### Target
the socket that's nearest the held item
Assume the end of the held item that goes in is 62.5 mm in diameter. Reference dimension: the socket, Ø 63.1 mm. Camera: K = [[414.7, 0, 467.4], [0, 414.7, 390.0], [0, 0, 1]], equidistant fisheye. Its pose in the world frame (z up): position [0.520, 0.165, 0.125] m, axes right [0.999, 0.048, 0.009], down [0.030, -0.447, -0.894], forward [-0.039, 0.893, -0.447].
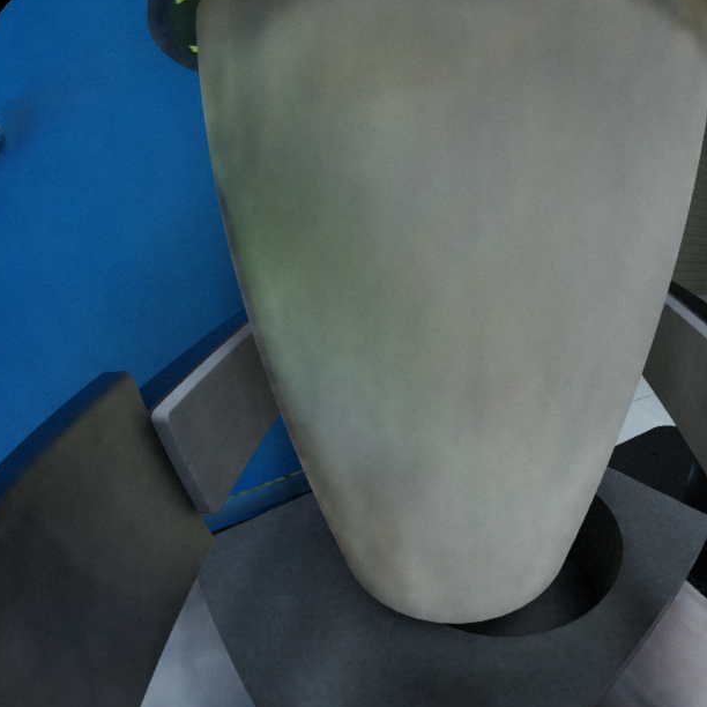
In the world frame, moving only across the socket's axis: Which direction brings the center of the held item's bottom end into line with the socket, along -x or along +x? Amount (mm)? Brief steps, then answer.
Move right ≈ 11.8 mm, along [1.00, 0.00, 0.00]
Move farther from the camera ≈ 4.3 mm, along [0.00, 1.00, 0.00]
x: 11.8 × 1.0 + 4.3 × 0.0 = 11.8 mm
Answer: 11.8 mm +x

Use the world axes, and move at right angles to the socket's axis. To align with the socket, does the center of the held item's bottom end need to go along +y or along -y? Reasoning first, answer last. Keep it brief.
Move right ≈ 11.8 mm, along [1.00, 0.00, 0.00]
Move farther from the camera ≈ 4.3 mm, along [0.00, 1.00, 0.00]
y: 11.8 × 0.0 + 4.3 × 1.0 = 4.3 mm
Answer: +y

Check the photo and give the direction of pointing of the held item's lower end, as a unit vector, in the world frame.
[0.00, 0.01, -1.00]

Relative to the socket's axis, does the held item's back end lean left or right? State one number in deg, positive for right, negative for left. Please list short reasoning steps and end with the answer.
Lower end at (455, 533)
50 mm back along its center line: (454, 338)
If it were straight, that would be at (453, 337)
The difference has a component of 0.9 px right
At about 5.48 px/mm, that's 0.9 / 5.48 = 0.2 mm
Its back end leans asin(0.2 / 50) = 0° that way
Answer: 0

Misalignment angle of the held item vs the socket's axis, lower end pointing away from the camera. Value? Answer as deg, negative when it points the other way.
+1

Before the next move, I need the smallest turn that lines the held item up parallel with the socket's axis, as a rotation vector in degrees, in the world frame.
[-1, 0, 0]

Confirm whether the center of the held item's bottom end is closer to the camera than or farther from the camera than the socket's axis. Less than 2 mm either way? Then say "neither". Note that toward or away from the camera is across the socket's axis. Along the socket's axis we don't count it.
closer

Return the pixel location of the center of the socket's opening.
(502, 530)

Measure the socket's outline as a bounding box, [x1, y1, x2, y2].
[379, 459, 622, 636]

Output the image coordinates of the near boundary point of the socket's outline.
(504, 637)

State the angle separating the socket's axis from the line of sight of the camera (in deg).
44

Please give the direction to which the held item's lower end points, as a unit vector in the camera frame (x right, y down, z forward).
[-0.01, 0.89, 0.46]

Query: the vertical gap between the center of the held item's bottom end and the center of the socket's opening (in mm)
3.0

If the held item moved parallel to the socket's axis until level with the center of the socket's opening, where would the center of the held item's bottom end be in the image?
(455, 541)
